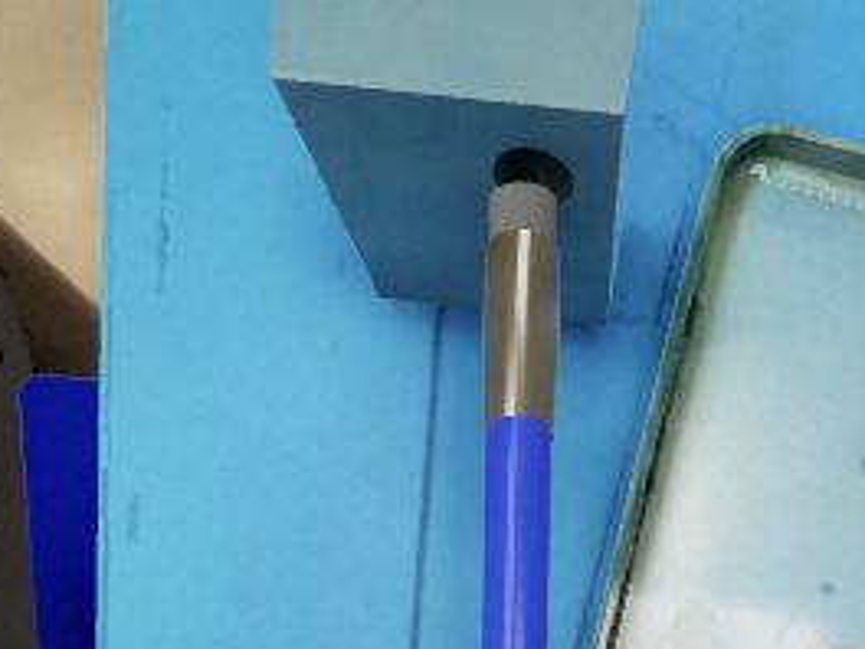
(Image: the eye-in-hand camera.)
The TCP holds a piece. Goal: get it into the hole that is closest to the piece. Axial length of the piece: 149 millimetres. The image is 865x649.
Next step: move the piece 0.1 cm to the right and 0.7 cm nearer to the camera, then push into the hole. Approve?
Not yet. That move goes the wrong way. Swing the piece's rear end 7° to the left and 3° further from the camera, pivoting on its leading end. Shift the piece 0.1 cm to the right and 0.7 cm further from the camera. Then push it straight in.
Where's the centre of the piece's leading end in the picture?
(523, 201)
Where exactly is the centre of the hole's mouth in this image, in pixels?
(533, 179)
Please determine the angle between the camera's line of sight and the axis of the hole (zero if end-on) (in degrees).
56
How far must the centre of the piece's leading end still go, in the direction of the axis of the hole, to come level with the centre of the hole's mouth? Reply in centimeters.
0.7 cm
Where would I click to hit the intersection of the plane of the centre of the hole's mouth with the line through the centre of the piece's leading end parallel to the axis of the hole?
(532, 136)
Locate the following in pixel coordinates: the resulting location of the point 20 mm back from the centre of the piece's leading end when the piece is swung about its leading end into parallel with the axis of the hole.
(500, 373)
